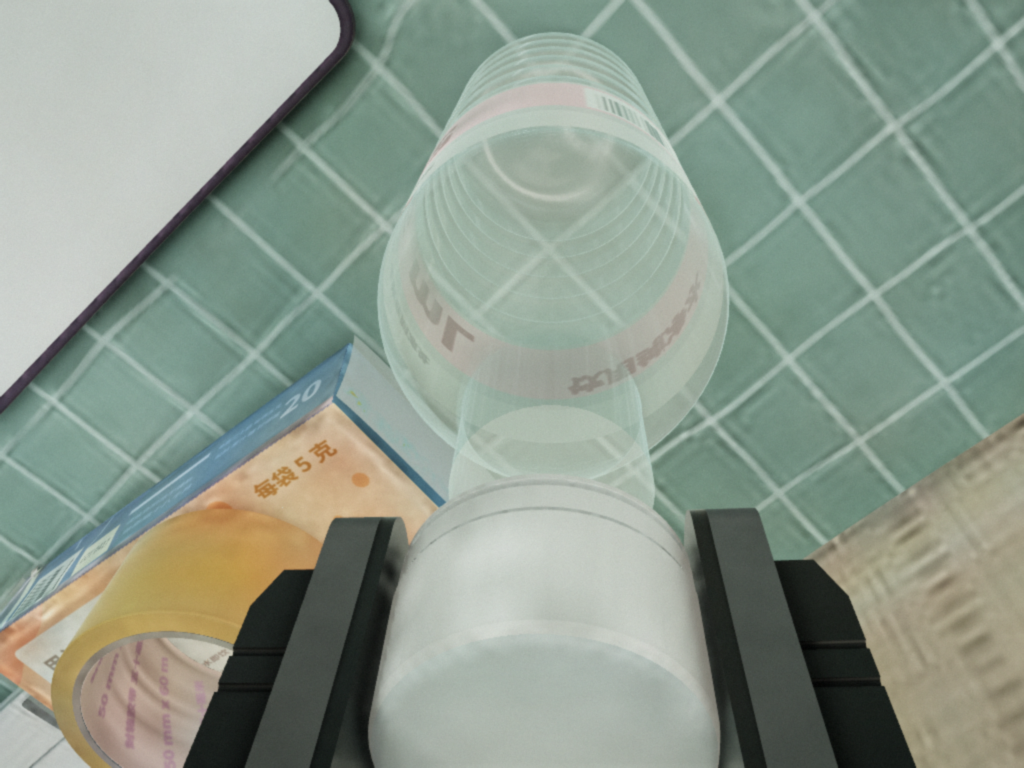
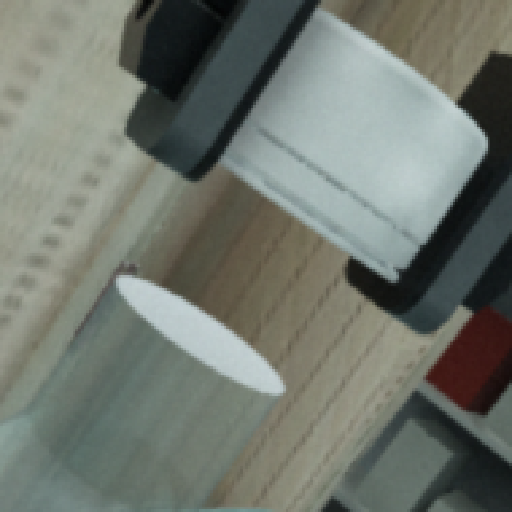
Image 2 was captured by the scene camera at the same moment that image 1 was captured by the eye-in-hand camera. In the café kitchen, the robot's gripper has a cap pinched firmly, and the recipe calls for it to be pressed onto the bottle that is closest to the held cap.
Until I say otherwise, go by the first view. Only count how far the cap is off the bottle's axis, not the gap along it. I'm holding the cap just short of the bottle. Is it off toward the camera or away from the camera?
It's off toward the camera.

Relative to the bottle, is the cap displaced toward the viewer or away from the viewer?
Toward the viewer

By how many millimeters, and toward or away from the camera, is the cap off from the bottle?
1.6 mm toward the camera.

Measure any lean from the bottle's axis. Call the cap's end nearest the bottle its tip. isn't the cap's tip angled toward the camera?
yes

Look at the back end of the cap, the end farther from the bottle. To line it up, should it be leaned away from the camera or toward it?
Toward it

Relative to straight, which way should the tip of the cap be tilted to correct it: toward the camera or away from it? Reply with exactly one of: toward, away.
away
